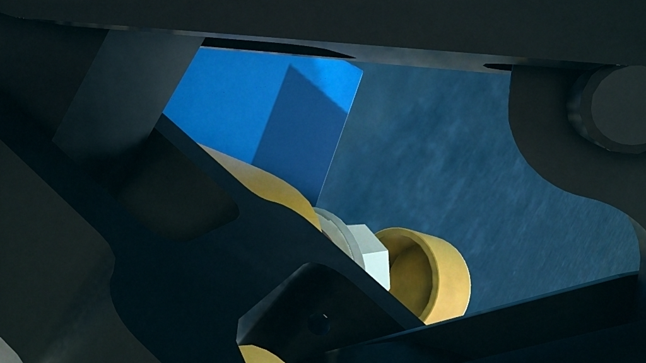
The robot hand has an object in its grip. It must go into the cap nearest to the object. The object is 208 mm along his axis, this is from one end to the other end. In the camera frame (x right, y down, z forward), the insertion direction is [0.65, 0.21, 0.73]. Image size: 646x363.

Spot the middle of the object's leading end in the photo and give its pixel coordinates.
(352, 268)
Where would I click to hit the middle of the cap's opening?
(391, 281)
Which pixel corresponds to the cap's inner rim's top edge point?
(398, 234)
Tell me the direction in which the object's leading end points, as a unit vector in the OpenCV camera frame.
[0.63, 0.01, 0.77]
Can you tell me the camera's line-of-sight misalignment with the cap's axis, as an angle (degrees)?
35.2°
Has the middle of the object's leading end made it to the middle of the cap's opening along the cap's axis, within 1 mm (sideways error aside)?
No
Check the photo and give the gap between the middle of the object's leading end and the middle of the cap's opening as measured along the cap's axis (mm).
13.1 mm
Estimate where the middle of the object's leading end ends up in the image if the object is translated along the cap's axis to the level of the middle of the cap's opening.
(381, 273)
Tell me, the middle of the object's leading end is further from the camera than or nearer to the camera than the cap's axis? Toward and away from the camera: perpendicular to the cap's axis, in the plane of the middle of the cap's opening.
Further
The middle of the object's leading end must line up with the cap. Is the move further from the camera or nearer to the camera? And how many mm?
Nearer, 3.7 mm
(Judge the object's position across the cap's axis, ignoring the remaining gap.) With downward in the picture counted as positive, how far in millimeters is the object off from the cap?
-1.6 mm
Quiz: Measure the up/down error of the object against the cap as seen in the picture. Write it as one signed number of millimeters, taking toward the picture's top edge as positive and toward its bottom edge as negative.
+1.6 mm
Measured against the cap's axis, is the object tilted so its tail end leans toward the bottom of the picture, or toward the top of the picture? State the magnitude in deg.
Down, 11.8°
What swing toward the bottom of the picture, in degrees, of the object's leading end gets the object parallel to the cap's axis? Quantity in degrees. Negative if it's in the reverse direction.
11.8
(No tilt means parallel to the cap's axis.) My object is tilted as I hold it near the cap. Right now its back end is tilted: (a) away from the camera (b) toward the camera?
b
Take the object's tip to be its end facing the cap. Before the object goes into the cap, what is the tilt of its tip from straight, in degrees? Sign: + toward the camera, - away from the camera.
-3.3°
